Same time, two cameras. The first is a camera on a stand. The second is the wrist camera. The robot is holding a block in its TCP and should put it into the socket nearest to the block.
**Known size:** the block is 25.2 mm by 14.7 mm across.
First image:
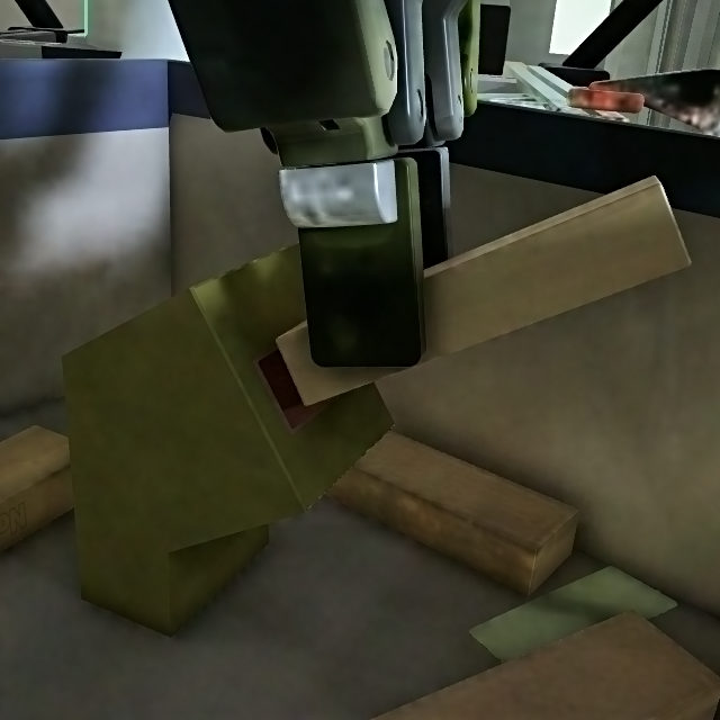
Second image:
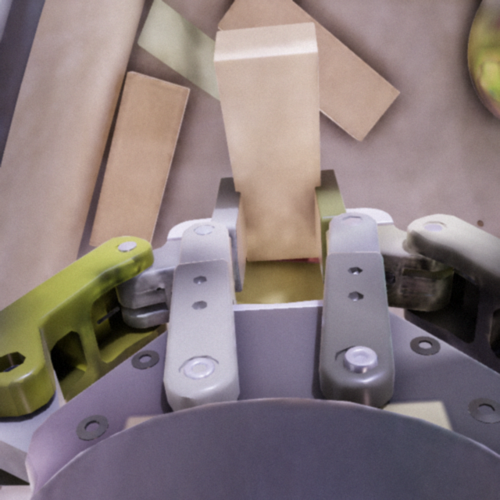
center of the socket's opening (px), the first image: (306, 373)
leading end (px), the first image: (310, 357)
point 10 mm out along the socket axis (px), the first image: (343, 358)
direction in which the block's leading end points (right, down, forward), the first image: [-0.87, 0.33, 0.36]
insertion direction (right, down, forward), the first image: [-0.78, 0.31, 0.54]
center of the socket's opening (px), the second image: (282, 242)
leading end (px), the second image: (284, 243)
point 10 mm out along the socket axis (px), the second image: (286, 223)
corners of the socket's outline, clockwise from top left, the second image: (245, 224), (317, 228), (320, 261), (245, 257)
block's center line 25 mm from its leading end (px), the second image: (279, 190)
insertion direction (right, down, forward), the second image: [-0.09, 0.63, 0.77]
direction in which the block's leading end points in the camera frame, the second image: [0.11, 0.66, 0.74]
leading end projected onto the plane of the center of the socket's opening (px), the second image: (282, 248)
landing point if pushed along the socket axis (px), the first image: (300, 361)
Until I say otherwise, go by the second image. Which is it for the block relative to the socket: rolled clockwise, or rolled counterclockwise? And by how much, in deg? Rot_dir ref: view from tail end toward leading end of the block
1° clockwise
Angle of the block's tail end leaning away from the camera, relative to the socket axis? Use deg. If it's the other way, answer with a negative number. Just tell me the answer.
0
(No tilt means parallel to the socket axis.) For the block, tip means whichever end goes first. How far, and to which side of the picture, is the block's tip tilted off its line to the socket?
12° to the right
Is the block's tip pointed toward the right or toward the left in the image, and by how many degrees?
Toward the right, 12°
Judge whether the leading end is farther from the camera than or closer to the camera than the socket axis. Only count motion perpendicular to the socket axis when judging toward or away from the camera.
closer
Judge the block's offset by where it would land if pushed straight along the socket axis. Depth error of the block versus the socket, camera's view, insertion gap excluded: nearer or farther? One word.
nearer
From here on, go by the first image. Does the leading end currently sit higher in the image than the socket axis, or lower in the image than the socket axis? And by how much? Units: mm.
2.8 mm higher
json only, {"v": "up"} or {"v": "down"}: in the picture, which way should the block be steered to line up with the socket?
{"v": "down"}
